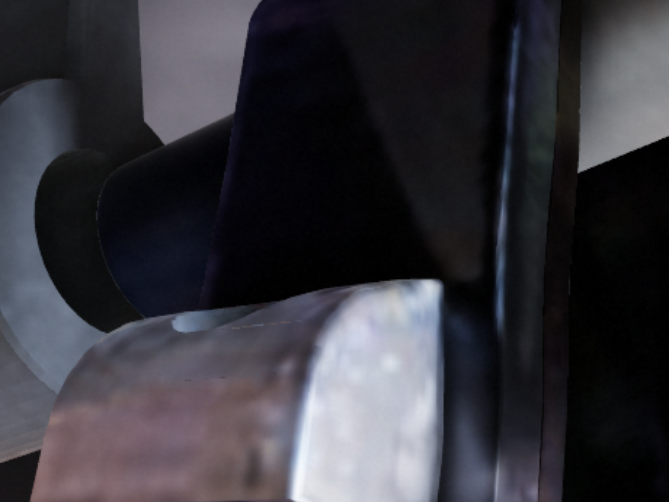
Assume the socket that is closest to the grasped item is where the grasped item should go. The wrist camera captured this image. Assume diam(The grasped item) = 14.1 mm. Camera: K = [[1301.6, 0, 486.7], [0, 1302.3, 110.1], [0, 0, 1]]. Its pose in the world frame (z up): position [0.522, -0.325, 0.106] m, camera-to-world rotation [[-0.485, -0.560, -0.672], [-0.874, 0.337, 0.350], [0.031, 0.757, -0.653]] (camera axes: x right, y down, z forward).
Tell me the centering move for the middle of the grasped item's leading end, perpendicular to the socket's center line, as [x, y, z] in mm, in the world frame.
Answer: [3.5, 0.0, 0.7]
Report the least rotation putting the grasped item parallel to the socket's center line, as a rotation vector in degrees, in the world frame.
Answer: [-3, 0, -1]
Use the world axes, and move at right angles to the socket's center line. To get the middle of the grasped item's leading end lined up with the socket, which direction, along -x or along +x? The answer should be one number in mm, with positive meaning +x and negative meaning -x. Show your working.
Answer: Move down in the image ≈ -1.9 mm, along [-0.70, 0.00, 0.72]
Move farther from the camera ≈ -3.0 mm, along [-0.72, 0.00, -0.70]
x: -1.9 × -0.7 + -3.0 × -0.72 = 3.5 mm
=> 3.5
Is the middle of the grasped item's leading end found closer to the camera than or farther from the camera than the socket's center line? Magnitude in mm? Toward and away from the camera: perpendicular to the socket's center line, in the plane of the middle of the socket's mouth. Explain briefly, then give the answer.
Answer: Leading end at (156, 248), socket at (107, 240)
Gap along the axis ≈ 1.9 mm
Pushed straight in, it lands at (138, 255)
Its miss has a component of 23.8 px farther from the camera
Scale that way ≈ 8.05 px/mm
Offset = 23.8 / 8.05 = 3.0 mm
=> farther, 3.0 mm
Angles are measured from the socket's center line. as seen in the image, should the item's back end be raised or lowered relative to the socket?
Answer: it should be lowered.
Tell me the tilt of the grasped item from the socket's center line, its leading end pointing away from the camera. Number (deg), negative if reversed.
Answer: -1
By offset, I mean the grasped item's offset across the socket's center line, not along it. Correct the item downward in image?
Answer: No
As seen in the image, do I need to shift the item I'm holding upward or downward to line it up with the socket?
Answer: upward
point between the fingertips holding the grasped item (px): (488, 63)
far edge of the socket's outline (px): (161, 220)
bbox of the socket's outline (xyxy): [34, 148, 171, 335]
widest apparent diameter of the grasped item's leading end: 179 px
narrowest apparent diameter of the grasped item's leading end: 105 px
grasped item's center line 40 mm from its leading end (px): (611, 47)
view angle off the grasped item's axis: 55°
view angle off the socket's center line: 52°
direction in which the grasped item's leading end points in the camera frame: [-0.87, 0.38, 0.33]
